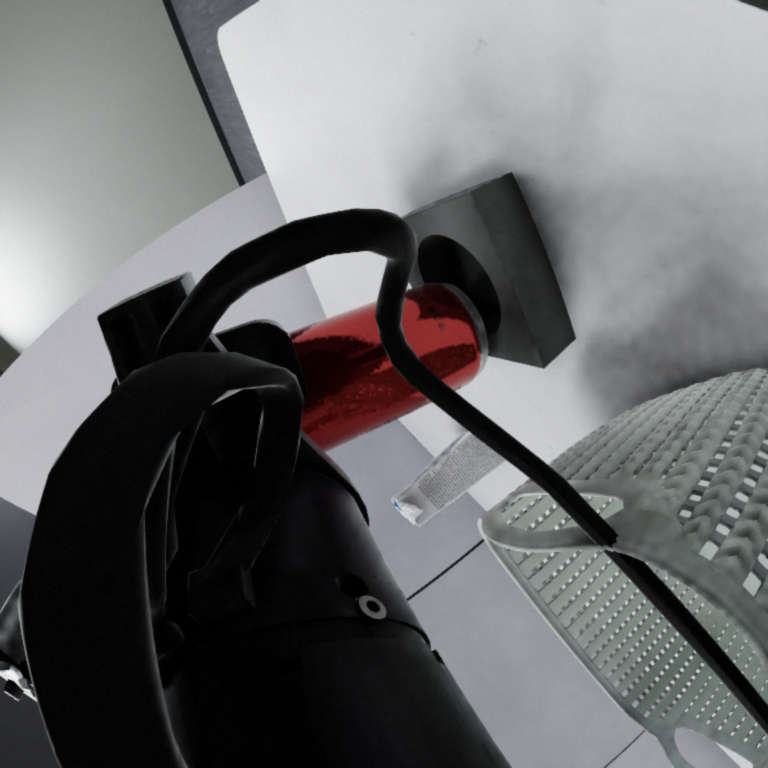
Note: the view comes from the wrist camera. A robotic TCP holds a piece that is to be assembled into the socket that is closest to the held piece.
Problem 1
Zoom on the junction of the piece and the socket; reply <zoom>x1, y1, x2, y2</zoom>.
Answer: <zoom>320, 170, 630, 480</zoom>
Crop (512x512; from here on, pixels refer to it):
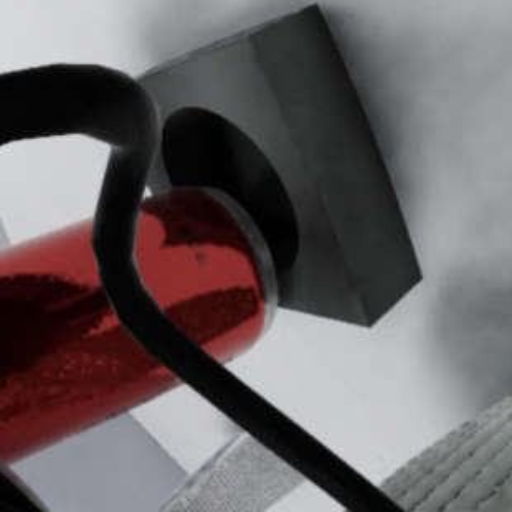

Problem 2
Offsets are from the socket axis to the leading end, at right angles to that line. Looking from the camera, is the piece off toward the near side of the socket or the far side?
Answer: Far side

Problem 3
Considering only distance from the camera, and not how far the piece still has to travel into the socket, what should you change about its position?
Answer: Move it closer to the camera

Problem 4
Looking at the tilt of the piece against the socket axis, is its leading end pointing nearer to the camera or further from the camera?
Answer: Further

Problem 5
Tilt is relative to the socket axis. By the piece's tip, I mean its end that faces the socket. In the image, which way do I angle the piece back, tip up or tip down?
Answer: Tip up

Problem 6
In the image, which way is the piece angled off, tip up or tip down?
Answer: Tip down
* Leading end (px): [226, 263]
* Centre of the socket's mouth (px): [225, 195]
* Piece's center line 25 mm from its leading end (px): [162, 290]
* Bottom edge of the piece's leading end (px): [259, 338]
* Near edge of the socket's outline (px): [268, 159]
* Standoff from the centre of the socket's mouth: 7.1 mm
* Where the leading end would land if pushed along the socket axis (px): [241, 252]
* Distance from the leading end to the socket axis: 22.4 mm
